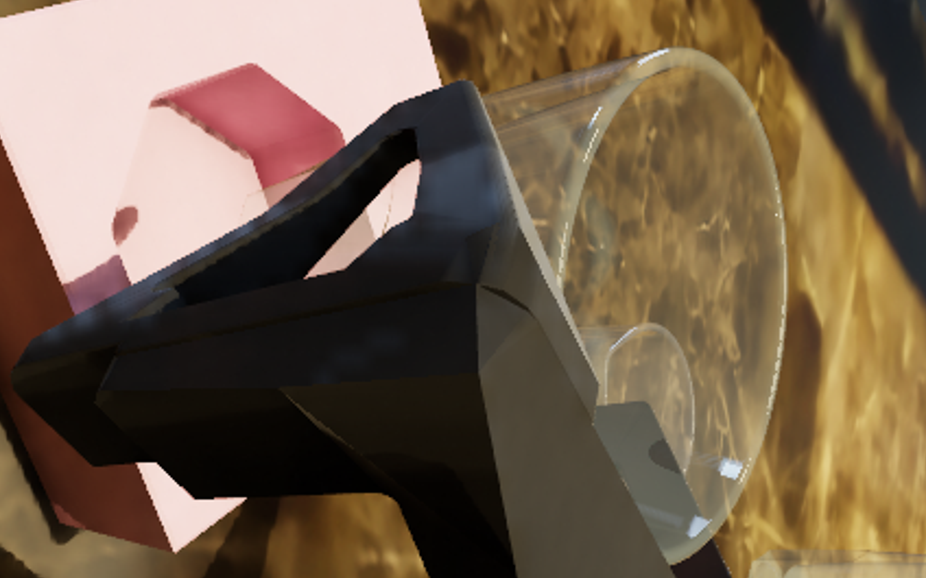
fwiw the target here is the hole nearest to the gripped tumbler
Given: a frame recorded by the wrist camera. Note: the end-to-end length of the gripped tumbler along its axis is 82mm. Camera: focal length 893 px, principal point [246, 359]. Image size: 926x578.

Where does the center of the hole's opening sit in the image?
[260, 237]
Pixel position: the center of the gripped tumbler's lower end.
[318, 303]
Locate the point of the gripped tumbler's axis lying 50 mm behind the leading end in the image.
[514, 308]
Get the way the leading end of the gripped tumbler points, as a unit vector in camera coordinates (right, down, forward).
[-0.65, -0.07, 0.76]
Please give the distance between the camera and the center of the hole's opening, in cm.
19.4 cm
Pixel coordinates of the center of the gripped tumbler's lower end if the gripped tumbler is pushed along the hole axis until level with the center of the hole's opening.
[309, 304]
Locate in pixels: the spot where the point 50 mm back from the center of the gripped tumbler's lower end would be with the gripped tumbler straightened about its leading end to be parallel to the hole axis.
[514, 287]
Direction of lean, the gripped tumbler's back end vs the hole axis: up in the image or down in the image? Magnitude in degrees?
down, 4.3°
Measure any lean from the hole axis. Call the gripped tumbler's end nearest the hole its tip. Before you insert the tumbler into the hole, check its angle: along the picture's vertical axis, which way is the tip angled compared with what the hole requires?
Up
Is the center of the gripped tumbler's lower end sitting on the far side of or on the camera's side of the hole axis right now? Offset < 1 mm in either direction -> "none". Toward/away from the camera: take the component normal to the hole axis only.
far side
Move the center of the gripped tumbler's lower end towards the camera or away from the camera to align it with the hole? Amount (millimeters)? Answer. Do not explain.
towards, 12.3 mm
